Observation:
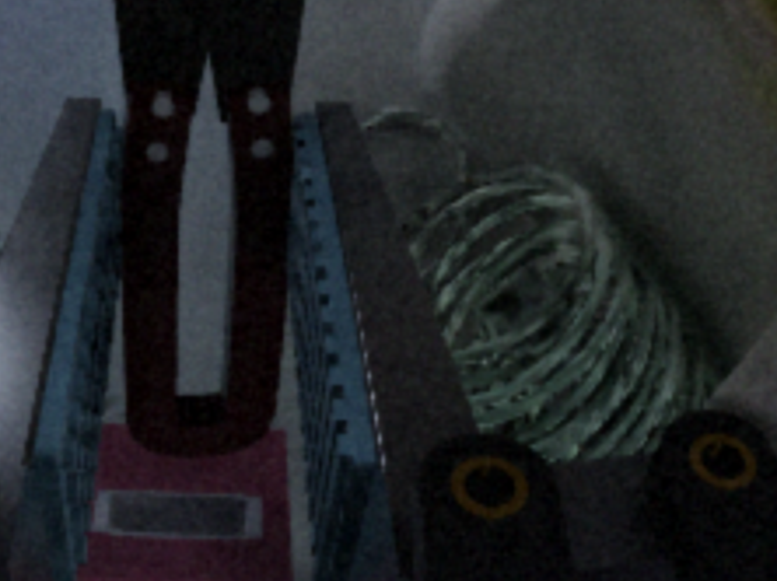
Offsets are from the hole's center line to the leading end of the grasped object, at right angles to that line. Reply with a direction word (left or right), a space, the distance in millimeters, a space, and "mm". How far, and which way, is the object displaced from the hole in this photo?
right 3.3 mm
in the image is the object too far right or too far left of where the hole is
too far right
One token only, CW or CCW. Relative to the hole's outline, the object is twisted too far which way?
CCW
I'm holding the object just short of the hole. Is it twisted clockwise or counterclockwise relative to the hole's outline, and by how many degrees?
Counterclockwise, 6.9 degrees.
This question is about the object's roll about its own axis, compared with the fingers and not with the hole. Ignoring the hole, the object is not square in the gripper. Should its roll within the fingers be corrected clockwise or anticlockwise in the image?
Clockwise
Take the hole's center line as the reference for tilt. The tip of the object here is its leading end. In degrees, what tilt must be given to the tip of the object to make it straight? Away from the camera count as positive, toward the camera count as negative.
-3.3°
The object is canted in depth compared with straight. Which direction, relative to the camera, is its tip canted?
Away from the camera
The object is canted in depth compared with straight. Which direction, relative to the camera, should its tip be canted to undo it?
Toward the camera
